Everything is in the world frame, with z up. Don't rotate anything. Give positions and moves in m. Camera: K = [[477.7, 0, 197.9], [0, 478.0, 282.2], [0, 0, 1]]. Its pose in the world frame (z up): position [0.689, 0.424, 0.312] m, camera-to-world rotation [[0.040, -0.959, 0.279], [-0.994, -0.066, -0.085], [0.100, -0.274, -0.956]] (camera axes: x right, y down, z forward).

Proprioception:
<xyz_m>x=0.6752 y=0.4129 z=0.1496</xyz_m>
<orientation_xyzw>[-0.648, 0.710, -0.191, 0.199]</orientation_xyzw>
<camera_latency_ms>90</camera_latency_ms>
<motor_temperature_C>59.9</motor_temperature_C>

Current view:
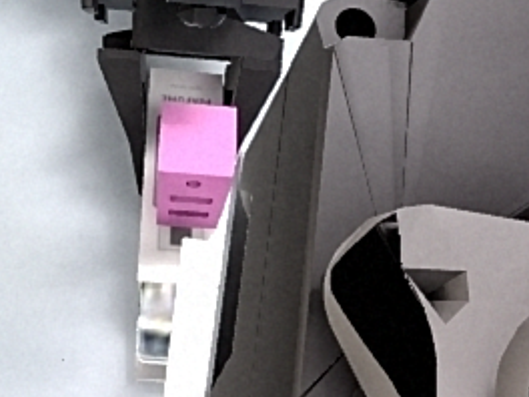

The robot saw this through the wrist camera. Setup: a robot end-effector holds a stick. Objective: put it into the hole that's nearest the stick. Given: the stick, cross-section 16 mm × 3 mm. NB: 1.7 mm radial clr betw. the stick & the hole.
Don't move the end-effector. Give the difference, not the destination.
x=0.0000 y=0.0000 z=0.0000

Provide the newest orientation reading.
[-0.648, 0.710, -0.191, 0.199]
